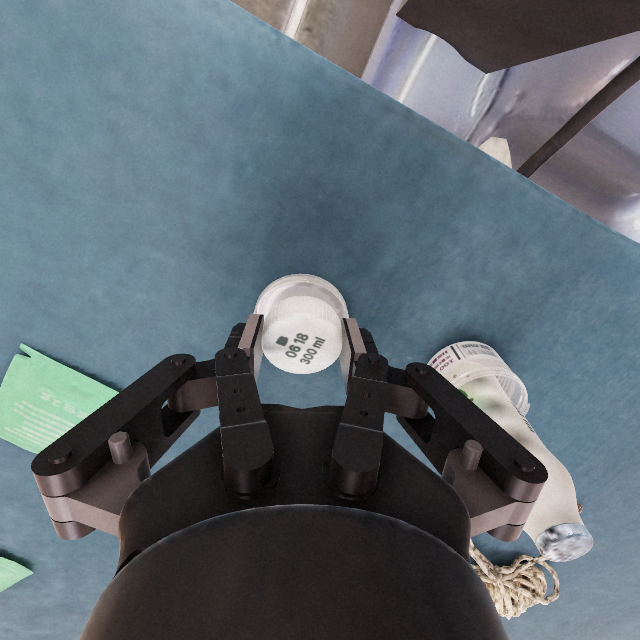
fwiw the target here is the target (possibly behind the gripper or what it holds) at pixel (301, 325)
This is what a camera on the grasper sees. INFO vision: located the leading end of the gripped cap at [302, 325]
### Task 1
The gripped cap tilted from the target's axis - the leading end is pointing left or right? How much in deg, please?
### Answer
right, 1°
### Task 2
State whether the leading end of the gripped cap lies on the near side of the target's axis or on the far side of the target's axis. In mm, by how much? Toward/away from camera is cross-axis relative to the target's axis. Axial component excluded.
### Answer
near side, 15.4 mm
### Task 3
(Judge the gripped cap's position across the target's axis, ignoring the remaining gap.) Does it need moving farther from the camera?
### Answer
Yes.
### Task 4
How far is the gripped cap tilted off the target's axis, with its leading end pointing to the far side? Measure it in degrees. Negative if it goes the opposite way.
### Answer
-9
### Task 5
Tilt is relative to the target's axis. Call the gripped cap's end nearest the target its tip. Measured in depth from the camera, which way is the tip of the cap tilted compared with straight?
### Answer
Toward the camera
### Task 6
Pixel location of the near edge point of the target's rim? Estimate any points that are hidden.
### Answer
[301, 281]
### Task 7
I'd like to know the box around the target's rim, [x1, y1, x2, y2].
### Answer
[254, 282, 347, 363]
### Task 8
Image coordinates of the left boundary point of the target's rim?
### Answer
[253, 324]
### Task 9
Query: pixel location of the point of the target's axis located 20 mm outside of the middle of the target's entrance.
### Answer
[300, 342]
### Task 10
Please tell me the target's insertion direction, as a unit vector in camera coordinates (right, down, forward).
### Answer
[-0.04, -0.48, 0.87]
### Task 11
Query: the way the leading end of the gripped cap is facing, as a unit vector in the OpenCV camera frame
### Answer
[-0.02, -0.62, 0.79]
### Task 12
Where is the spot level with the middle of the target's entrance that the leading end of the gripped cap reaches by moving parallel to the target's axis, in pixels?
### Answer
[302, 303]
